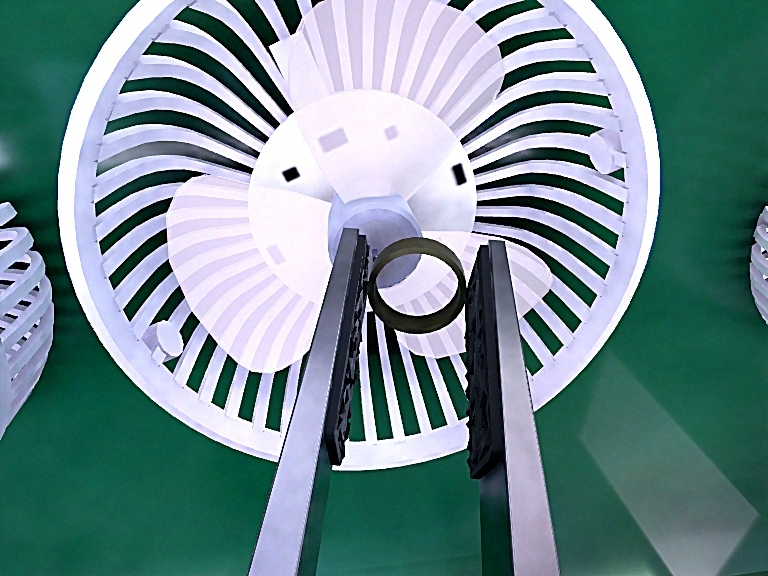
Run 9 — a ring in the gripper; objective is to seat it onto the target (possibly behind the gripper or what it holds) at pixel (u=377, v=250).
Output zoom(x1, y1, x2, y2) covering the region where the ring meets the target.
zoom(280, 110, 560, 390)
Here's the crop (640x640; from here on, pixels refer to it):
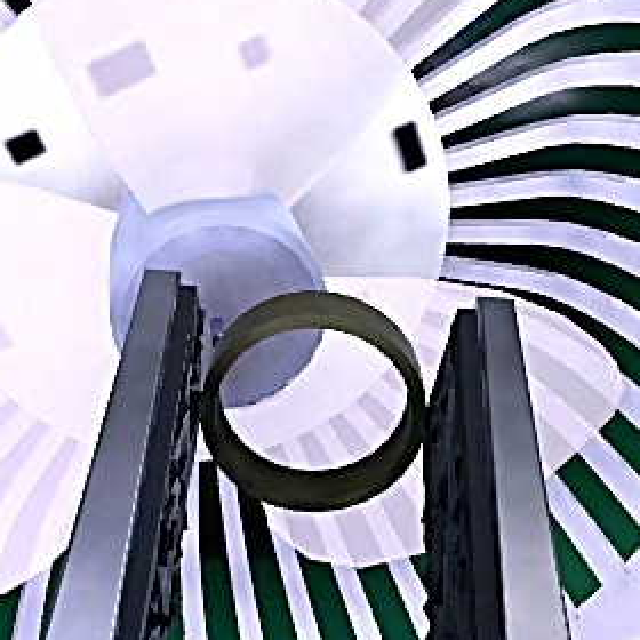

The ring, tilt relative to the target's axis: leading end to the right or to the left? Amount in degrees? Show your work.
Leading end at (312, 391)
10 mm back along its center line: (312, 428)
If it were straight, that would be at (328, 429)
The difference has a component of 15.1 px to the left
At about 8.13 px/mm, that's 15.1 / 8.13 = 1.9 mm
Its rear end leans asin(1.9 / 10) = 11° that way, so its leading end points to the right
=> 11° right

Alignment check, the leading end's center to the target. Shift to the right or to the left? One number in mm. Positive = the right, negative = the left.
-8.7

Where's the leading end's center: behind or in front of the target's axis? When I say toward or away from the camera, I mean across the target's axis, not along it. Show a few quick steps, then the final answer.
Leading end at (312, 391), target at (221, 321)
Gap along the axis ≈ 10.2 mm
Pushed straight on, it lands at (299, 356)
Its miss has a component of 58.4 px away from the viewer
Scale that way ≈ 6.44 px/mm
Offset = 58.4 / 6.44 = 9.1 mm
=> Behind

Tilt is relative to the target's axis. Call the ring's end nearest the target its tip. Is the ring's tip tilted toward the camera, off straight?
No.
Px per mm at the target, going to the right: 7.3
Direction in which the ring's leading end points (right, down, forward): [0.08, -0.48, 0.87]
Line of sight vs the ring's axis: 28°
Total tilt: 11°
